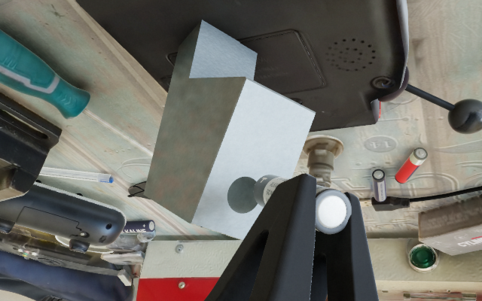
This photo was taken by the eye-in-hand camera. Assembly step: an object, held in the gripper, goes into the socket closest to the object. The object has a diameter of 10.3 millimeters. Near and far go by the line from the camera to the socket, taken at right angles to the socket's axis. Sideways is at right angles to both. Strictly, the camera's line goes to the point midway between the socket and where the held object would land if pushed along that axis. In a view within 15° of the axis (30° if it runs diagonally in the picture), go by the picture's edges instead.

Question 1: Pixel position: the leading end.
(267, 190)
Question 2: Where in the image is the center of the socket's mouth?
(244, 195)
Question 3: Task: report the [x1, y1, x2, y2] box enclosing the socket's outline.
[227, 176, 260, 213]
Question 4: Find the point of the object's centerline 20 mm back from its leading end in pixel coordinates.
(291, 198)
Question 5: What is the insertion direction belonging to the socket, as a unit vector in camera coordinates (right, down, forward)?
[-0.46, -0.11, 0.88]
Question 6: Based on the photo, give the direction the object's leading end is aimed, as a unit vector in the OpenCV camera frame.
[-0.28, -0.03, 0.96]
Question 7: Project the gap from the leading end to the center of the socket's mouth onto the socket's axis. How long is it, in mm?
16 mm
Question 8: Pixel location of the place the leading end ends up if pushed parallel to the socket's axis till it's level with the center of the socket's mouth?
(242, 182)
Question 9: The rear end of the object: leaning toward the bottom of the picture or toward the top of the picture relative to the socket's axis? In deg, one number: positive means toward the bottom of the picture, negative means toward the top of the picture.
0
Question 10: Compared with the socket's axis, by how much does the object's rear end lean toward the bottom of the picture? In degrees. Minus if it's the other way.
0
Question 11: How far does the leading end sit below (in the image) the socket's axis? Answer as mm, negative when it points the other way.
-4
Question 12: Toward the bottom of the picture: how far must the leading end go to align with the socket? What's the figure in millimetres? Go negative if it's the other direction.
4
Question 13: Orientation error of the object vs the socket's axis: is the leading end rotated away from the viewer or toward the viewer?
away
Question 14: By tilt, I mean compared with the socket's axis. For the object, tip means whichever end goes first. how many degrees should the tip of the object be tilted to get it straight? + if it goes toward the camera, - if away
+13°
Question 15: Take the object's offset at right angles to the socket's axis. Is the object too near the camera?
Yes
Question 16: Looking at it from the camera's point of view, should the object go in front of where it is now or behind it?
behind
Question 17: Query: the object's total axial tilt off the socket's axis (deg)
13
